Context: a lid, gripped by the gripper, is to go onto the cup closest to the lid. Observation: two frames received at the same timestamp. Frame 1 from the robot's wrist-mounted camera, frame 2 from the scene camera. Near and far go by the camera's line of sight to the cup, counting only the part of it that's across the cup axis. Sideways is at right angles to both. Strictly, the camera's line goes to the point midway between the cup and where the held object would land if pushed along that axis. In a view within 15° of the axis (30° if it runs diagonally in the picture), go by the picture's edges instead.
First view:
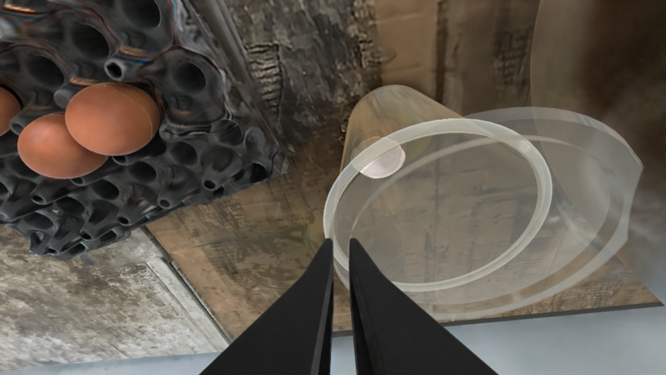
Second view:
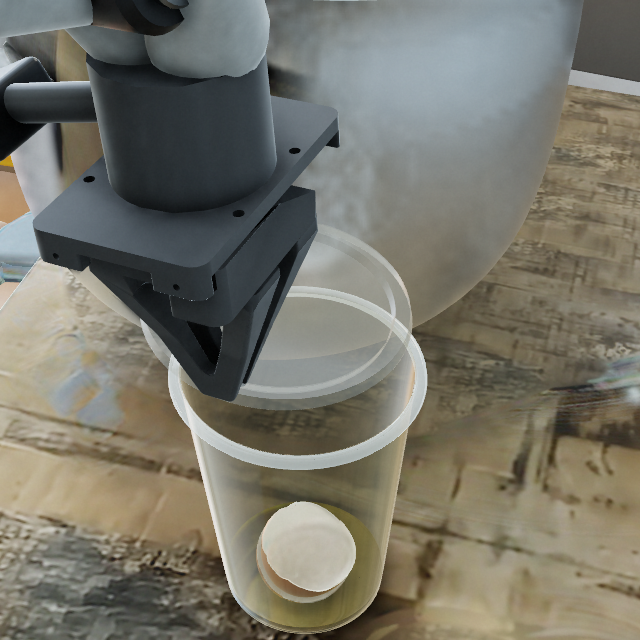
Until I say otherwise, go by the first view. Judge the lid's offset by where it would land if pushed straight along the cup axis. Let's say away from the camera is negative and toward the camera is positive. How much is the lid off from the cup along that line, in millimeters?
+8.5 mm
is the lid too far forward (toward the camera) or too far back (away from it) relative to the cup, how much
too far forward, 8.5 mm
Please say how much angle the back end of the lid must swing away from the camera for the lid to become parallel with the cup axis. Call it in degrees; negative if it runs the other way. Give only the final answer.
-3.1
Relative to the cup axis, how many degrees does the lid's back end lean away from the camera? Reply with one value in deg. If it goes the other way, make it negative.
3.1
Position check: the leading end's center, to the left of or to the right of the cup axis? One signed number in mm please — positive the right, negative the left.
11.0
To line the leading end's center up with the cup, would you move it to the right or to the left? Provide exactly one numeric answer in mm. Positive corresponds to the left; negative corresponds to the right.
11.0
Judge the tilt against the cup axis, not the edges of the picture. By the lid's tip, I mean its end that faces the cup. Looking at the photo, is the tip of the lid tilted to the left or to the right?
To the right.
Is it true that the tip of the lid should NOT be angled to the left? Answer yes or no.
no
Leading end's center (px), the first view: [468, 241]
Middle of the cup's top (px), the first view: [433, 226]
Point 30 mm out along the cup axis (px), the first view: [454, 276]
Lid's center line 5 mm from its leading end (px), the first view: [473, 250]
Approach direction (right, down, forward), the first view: [0.01, -0.57, 0.82]
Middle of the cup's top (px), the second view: [297, 367]
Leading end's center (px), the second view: [277, 310]
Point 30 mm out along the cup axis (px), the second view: [298, 313]
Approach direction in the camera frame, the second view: [-0.02, 0.75, 0.66]
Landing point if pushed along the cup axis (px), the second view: [276, 349]
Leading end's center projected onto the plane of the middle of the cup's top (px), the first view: [450, 206]
